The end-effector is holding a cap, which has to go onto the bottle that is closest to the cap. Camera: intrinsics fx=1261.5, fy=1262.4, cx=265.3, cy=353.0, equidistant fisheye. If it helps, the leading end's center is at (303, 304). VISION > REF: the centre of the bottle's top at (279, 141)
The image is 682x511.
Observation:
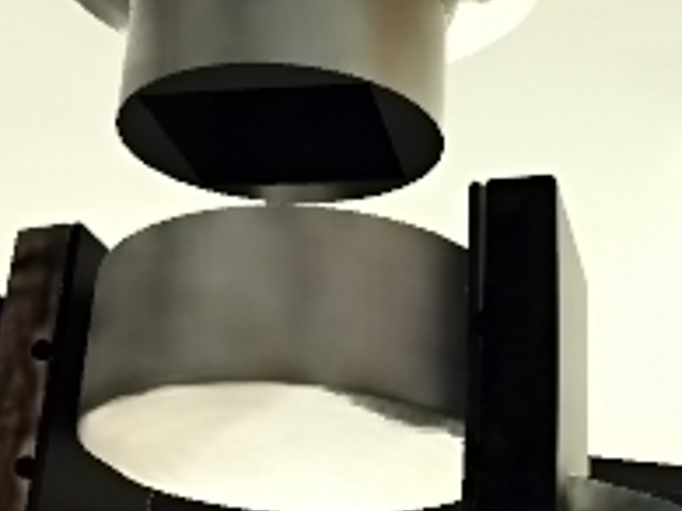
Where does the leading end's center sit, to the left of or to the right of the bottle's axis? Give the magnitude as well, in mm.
right, 3.5 mm

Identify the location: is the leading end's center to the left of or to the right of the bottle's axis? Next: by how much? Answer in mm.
right, 3.5 mm

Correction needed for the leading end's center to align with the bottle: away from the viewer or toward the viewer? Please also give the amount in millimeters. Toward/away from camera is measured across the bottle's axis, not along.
toward, 6.0 mm

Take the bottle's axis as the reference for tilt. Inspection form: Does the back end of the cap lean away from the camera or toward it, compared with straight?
The back end leans 6° toward the camera.

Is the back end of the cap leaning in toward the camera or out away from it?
toward

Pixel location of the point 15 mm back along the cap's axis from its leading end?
(292, 456)

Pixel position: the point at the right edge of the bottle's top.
(444, 155)

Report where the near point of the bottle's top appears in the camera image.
(282, 62)

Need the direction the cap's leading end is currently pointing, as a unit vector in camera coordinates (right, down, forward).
[0.08, -0.93, 0.37]

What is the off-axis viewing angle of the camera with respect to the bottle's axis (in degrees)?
65°

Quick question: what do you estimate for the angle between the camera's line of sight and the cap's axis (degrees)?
66°

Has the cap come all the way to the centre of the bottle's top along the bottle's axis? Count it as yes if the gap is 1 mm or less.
no

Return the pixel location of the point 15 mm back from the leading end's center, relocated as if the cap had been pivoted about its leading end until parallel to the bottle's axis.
(291, 461)

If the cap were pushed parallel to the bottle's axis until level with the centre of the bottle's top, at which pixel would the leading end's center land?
(313, 169)

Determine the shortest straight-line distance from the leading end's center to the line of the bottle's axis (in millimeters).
6.9 mm
